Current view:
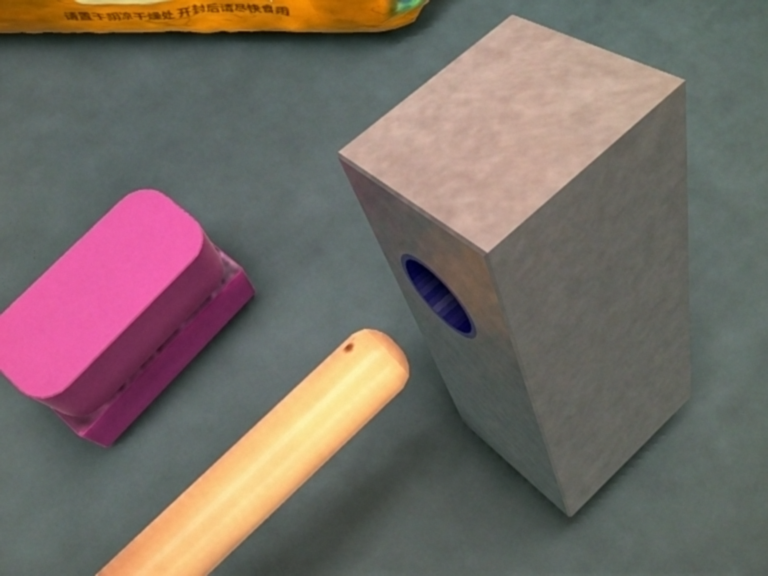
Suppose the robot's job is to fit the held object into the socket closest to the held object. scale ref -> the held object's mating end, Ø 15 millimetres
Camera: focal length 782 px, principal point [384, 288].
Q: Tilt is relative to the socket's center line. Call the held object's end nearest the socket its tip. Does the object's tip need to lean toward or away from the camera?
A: It needs to lean away from the camera.
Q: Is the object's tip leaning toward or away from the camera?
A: It's leaning toward the camera.
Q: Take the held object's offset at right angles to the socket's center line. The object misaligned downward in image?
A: Yes
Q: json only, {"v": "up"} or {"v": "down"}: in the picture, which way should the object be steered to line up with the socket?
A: {"v": "up"}
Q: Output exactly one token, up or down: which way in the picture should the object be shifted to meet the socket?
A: up
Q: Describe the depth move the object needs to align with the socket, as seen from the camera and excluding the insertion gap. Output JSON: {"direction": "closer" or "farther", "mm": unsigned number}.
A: {"direction": "closer", "mm": 9}
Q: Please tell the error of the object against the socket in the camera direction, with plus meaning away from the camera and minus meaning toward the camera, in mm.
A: +9 mm
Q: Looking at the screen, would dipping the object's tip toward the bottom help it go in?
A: Yes
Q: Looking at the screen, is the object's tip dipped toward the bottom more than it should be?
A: No
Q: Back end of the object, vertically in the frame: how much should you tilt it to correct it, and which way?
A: 2.1°, up
